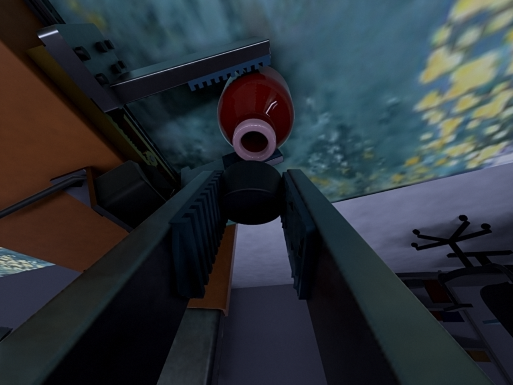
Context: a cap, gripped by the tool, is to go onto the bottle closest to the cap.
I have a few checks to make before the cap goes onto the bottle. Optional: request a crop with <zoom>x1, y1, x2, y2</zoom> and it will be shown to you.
<zoom>140, 80, 300, 240</zoom>
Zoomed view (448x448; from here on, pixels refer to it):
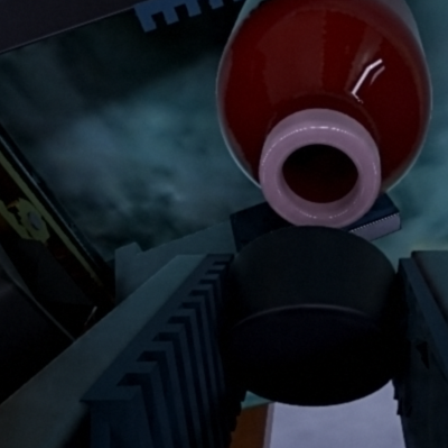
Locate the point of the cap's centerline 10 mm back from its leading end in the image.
(310, 341)
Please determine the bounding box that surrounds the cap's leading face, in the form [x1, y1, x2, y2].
[228, 223, 396, 338]
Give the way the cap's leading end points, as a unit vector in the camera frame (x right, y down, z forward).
[0.01, -0.78, 0.63]
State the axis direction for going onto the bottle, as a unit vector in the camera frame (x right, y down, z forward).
[0.03, -0.75, 0.66]
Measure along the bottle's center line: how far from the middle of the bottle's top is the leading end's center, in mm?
21.9 mm
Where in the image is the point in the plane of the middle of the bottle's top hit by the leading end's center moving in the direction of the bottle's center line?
(318, 203)
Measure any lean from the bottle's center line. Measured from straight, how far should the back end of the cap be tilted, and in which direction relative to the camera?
2°, toward the camera
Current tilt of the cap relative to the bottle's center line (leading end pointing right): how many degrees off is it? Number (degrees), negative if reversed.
-1
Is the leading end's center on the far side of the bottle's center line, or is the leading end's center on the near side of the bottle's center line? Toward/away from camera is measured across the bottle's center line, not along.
far side
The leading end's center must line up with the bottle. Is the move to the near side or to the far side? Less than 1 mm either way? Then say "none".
near side
